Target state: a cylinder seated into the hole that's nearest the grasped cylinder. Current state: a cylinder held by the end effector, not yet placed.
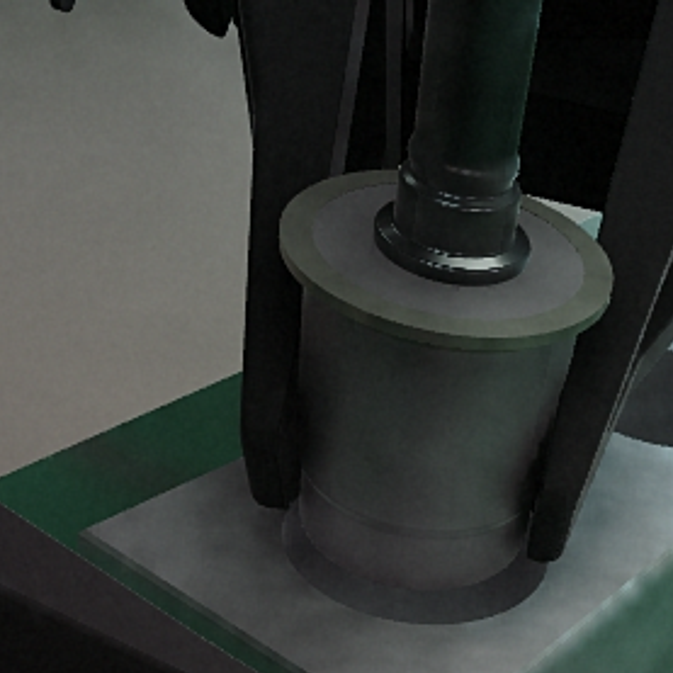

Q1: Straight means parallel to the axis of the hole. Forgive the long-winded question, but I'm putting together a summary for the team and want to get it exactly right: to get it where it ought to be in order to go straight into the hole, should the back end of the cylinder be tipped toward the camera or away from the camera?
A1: Away
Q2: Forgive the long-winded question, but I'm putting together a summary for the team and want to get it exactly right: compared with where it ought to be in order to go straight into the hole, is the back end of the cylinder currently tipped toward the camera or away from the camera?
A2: Toward
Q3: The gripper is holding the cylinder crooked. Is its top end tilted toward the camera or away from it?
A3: toward
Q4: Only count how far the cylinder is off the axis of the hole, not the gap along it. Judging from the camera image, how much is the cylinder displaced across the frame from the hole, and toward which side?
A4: 0.7 mm toward the left
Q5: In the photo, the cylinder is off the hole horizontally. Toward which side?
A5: The left side
